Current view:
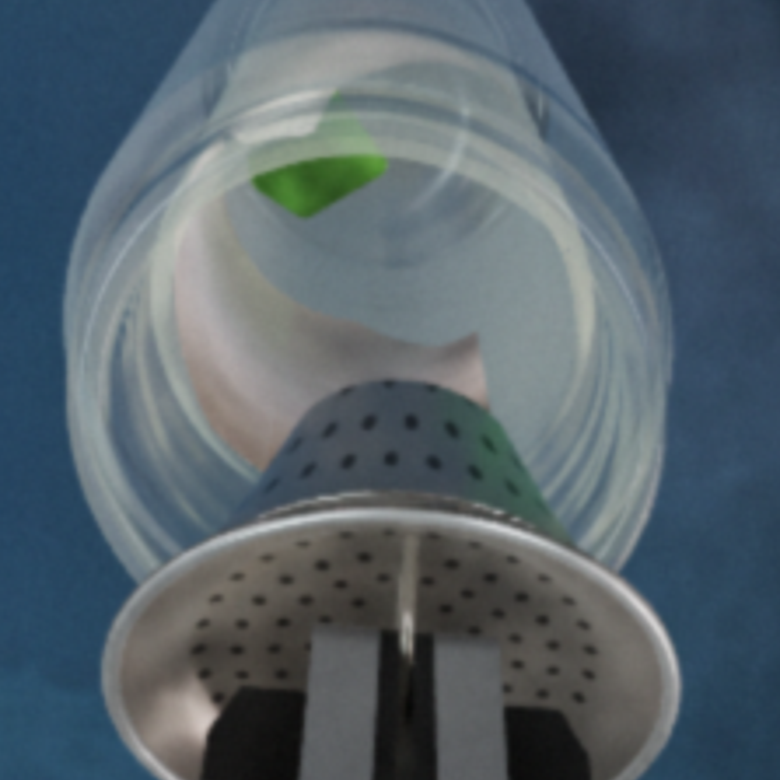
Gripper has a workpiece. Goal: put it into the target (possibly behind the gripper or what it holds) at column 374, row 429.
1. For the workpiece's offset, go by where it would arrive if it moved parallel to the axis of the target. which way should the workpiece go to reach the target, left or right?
left
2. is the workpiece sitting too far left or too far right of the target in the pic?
too far right
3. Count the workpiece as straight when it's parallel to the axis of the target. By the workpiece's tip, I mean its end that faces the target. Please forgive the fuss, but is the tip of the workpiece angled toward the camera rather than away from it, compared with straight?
Yes
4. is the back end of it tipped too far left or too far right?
left
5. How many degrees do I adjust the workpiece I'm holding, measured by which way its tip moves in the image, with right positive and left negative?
-2°
